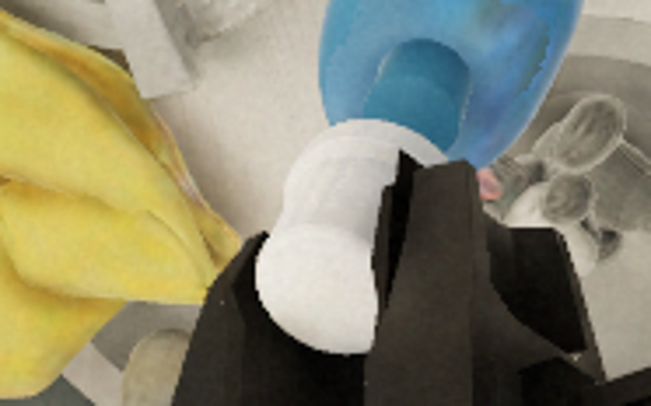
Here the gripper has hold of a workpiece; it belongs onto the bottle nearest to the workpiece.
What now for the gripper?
Swing the workpiece's back end 5° to the right, pivoting on its leading end. Then slide it straight on.
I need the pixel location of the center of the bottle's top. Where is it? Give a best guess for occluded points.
(410, 120)
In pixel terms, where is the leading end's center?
(380, 197)
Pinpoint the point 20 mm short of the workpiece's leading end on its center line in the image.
(336, 279)
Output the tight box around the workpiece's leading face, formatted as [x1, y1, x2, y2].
[295, 118, 468, 271]
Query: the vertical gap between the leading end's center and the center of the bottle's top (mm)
20.3 mm
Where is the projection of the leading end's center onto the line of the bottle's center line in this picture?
(382, 194)
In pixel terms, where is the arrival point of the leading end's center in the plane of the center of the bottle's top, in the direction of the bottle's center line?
(408, 123)
